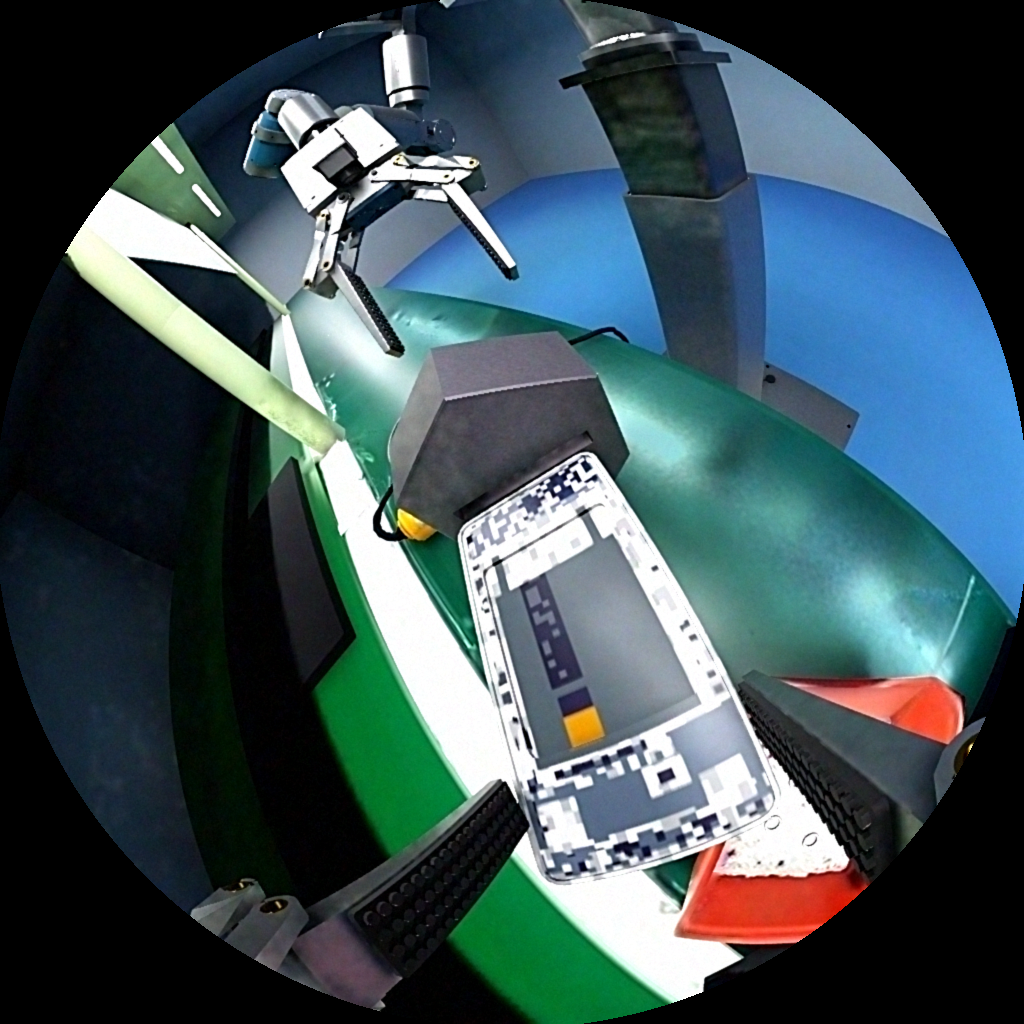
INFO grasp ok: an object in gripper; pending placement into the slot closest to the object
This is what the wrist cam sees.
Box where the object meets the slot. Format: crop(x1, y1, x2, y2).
crop(230, 340, 820, 930)
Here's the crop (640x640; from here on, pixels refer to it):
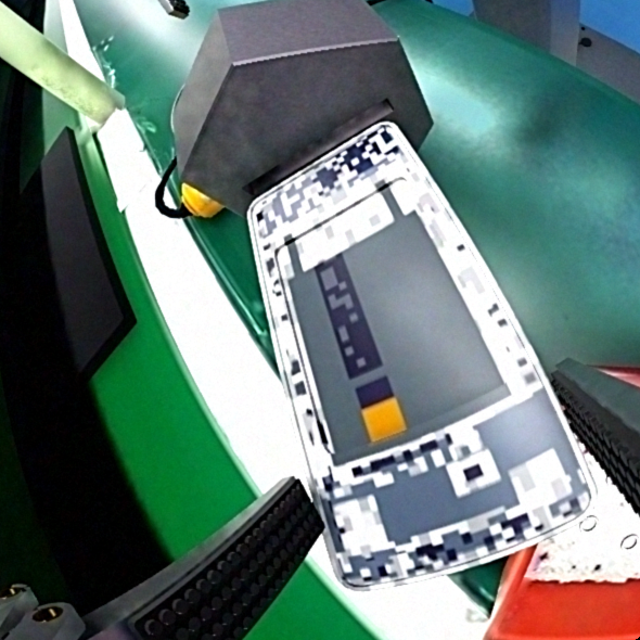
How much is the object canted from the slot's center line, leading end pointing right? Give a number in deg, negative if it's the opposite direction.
0
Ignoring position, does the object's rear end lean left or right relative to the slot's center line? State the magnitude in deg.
0°
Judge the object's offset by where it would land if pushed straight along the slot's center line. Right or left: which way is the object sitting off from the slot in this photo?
left
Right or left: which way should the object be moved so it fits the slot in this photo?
right
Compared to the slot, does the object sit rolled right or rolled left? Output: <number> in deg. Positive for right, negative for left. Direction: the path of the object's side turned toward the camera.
+1
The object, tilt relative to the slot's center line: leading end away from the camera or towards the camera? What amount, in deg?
Away, 9°
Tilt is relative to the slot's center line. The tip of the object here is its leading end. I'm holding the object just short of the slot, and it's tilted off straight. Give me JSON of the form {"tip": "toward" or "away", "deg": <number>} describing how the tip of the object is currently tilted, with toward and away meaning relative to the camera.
{"tip": "away", "deg": 9}
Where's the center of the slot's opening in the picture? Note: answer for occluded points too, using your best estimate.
[316, 149]
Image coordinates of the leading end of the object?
[317, 165]
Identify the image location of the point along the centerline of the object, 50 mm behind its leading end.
[352, 252]
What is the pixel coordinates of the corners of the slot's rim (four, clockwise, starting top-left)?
[240, 188], [388, 97], [394, 110], [252, 196]
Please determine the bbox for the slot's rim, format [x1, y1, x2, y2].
[240, 97, 394, 196]
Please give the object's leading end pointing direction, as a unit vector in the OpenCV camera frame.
[-0.24, -0.69, 0.69]
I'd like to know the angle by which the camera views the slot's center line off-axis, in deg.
51°
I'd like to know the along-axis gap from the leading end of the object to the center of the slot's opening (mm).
9.6 mm
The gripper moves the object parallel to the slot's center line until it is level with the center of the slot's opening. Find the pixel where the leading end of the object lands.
[311, 150]
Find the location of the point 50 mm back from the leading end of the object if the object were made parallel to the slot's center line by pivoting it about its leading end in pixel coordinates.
[357, 261]
